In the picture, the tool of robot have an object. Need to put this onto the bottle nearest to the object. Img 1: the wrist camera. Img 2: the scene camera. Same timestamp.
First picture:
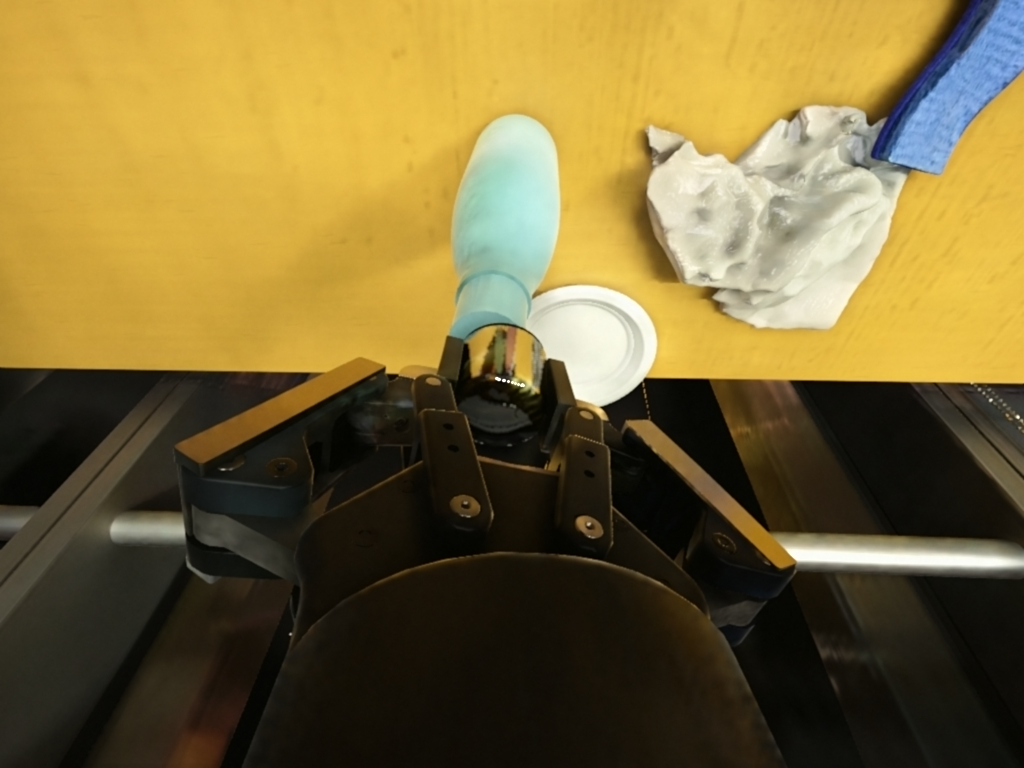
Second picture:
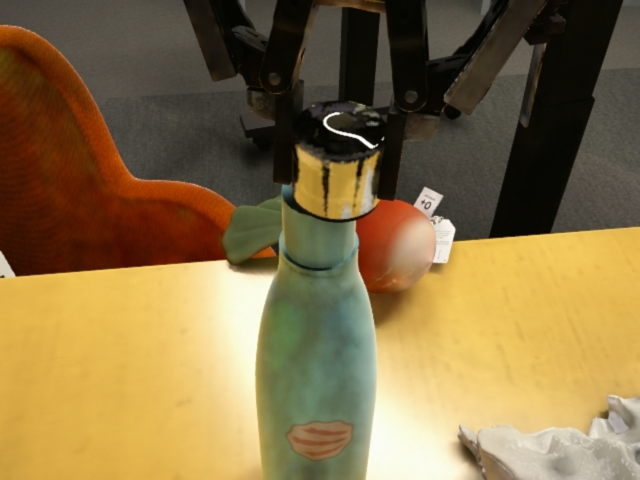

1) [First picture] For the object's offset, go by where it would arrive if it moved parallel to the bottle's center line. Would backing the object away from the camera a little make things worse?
Yes
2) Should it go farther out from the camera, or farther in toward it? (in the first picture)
Farther in toward the camera, 4 mm.
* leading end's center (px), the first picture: [502, 358]
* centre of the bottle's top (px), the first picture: [486, 343]
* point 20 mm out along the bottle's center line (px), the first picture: [481, 375]
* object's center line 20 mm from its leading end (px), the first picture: [498, 390]
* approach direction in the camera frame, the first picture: [0.05, -0.67, 0.74]
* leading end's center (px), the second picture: [336, 192]
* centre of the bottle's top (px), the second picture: [319, 190]
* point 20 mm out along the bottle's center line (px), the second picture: [320, 152]
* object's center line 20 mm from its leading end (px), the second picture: [338, 154]
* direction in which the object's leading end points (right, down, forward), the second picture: [-0.02, 0.70, 0.71]
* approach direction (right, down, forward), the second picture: [-0.01, 0.70, 0.72]
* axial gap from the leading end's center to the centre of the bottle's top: 3 mm
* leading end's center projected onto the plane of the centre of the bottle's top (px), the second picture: [336, 197]
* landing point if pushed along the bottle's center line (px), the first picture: [502, 353]
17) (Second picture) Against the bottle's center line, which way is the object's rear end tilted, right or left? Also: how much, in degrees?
0 degrees
